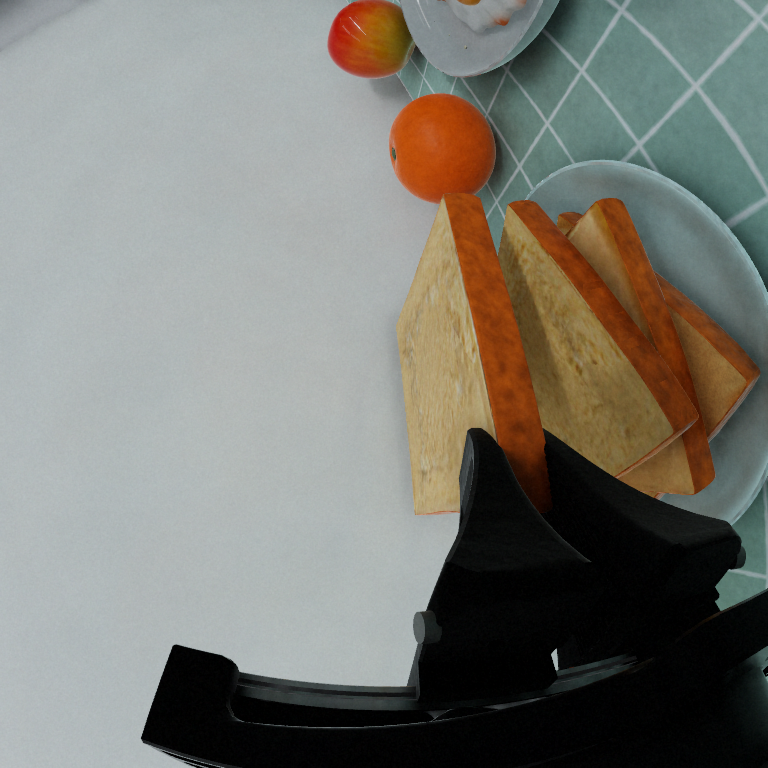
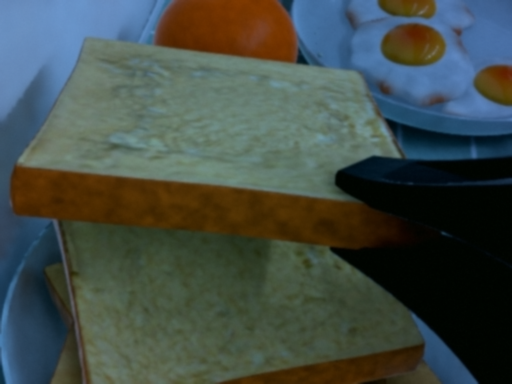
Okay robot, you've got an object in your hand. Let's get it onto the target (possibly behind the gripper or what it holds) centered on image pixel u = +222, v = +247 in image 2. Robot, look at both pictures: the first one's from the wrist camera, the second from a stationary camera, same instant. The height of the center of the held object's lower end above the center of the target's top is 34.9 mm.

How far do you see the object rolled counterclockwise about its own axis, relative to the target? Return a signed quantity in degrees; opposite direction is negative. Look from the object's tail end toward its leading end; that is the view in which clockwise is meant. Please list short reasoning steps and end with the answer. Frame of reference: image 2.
Across its leading end, its midline runs from [50, 129] to [390, 169]
Matched to the target, that would run from [48, 149] to [377, 150]
So it's rolled about 15° clockwise
Answer: -15
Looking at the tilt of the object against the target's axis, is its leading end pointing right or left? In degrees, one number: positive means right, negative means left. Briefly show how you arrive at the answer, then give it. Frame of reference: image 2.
Leading end at [225, 149]
10 mm back along its center line: [229, 122]
If it were straight, that would be at [226, 126]
The difference has a component of 1.9 px right
At about 3.03 px/mm, that's 1.9 / 3.03 = 0.6 mm
Its tail end leans asin(0.6 / 10) = 3° that way, so its leading end points left
Answer: -3
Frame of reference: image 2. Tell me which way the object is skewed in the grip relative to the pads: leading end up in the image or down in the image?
down
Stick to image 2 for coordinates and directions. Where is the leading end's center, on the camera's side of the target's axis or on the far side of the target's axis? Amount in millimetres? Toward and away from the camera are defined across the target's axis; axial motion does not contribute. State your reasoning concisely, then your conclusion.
Image 2: leading end at [225, 149], target at [222, 247]
Image 1: leading end at [462, 380], target at [539, 382]
Let g be the gap along the axis, d the offset away from image 2's camera, and s the offset to the right in image 2
s ≈ -1.9 mm
In image 2 it looks 32.9 mm out along the axis: 0.7 g + 0.72 d = 32.9
In image 1 it looks -11.6 mm across the axis (down is positive): -0.99 d - 0.11 s = -11.6
Solving: g = 34.7 mm, d = 11.9 mm
Answer: far side, 11.9 mm
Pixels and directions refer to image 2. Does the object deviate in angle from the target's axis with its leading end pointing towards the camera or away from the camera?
towards
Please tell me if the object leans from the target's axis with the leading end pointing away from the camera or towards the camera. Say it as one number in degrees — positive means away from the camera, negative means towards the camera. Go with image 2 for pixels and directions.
-14
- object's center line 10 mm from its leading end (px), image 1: [441, 381]
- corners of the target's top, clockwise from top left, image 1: [506, 203], [685, 431], [549, 522], [467, 360]
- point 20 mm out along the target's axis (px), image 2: [226, 206]
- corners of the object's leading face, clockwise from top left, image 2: [76, 70], [363, 106], [430, 260], [13, 216]
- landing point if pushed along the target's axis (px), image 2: [219, 224]
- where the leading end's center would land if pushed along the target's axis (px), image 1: [528, 359]
